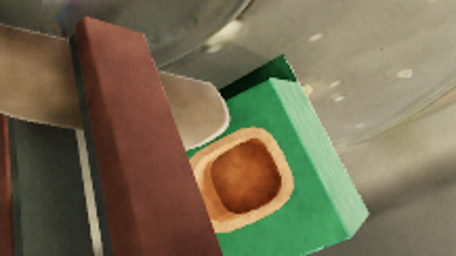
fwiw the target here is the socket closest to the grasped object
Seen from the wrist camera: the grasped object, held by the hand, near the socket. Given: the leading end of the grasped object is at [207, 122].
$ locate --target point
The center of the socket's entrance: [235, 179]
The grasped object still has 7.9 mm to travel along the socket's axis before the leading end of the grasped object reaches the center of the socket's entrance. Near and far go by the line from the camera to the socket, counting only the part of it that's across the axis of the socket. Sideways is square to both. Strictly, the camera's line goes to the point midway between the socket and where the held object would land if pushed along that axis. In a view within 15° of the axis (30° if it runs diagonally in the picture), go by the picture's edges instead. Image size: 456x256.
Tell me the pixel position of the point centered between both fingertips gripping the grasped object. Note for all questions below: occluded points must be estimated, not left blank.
[70, 72]
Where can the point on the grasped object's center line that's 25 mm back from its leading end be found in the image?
[153, 108]
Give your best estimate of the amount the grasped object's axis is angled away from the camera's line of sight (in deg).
39
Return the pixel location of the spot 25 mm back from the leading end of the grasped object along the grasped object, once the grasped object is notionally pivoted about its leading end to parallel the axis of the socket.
[173, 123]
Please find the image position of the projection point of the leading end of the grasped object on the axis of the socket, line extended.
[226, 181]
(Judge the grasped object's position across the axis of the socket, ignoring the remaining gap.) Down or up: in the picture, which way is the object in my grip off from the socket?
up
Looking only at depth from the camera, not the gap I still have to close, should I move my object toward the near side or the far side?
Toward the near side.
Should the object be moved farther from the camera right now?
No
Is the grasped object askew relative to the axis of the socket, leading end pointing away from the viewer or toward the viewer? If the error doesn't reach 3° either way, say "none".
toward
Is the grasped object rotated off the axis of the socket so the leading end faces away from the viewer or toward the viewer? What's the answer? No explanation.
toward
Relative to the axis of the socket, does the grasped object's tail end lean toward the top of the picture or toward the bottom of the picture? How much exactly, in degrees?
12° up
